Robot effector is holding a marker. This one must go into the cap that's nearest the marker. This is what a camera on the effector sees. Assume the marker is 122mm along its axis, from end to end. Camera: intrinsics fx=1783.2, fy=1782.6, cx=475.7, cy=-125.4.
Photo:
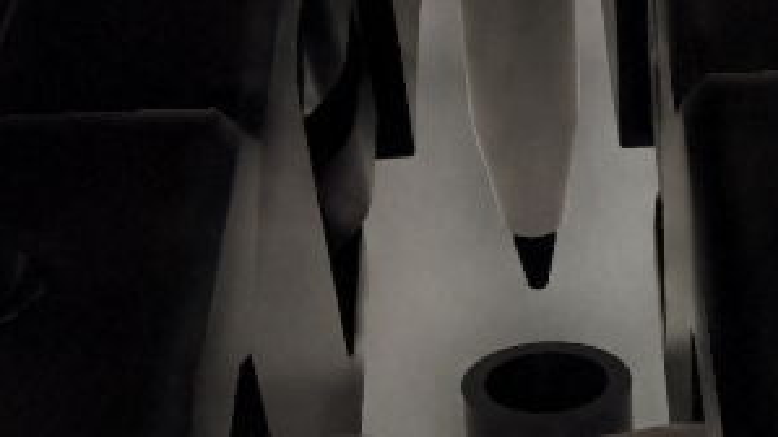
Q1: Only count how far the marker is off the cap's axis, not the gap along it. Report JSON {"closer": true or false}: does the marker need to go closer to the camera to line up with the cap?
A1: {"closer": true}
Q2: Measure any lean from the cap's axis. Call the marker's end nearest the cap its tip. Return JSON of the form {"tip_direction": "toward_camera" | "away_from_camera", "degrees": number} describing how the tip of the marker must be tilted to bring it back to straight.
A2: {"tip_direction": "toward_camera", "degrees": 15.4}
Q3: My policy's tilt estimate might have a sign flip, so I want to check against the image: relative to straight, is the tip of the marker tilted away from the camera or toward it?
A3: The tip is tilted away from the camera.
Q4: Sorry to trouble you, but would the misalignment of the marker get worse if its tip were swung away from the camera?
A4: Yes
